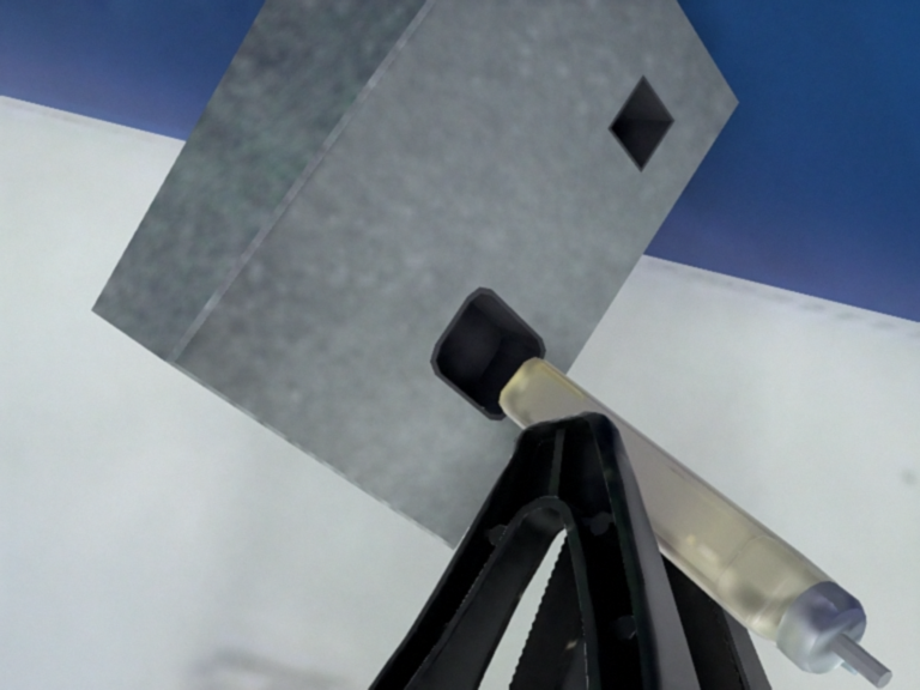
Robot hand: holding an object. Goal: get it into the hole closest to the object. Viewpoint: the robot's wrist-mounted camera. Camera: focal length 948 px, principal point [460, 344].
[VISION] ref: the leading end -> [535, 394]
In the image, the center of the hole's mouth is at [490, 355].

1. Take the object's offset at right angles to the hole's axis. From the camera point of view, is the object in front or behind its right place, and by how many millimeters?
Behind, 1.6 mm

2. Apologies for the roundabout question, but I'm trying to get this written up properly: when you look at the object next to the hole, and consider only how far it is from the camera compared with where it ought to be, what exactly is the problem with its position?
It's too far from the camera

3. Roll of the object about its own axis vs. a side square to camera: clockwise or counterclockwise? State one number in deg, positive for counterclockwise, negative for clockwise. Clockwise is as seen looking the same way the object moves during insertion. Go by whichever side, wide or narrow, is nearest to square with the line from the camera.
1

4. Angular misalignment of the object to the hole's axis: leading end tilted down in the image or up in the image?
Up

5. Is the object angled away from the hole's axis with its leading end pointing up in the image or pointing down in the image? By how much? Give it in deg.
12 degrees up

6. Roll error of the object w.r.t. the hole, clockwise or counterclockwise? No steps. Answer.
Counterclockwise

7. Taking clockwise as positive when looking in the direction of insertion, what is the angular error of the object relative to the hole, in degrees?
-3°

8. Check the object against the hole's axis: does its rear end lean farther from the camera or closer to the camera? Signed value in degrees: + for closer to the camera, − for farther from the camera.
3

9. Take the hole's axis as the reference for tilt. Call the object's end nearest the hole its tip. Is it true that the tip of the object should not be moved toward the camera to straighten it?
No

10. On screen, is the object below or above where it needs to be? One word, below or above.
below

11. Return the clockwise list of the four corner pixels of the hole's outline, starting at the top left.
[480, 285], [547, 349], [499, 422], [428, 363]

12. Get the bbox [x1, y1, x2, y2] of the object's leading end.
[489, 348, 579, 436]

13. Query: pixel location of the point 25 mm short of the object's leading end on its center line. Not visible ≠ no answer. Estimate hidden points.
[635, 475]

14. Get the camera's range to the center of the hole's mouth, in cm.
15.4 cm

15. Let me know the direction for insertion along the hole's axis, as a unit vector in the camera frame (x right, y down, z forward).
[-0.59, -0.23, 0.77]

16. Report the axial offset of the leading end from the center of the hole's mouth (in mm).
11.3

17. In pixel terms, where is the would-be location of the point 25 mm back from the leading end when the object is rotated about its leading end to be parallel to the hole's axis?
[657, 443]

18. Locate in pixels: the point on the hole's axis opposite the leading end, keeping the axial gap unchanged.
[535, 373]
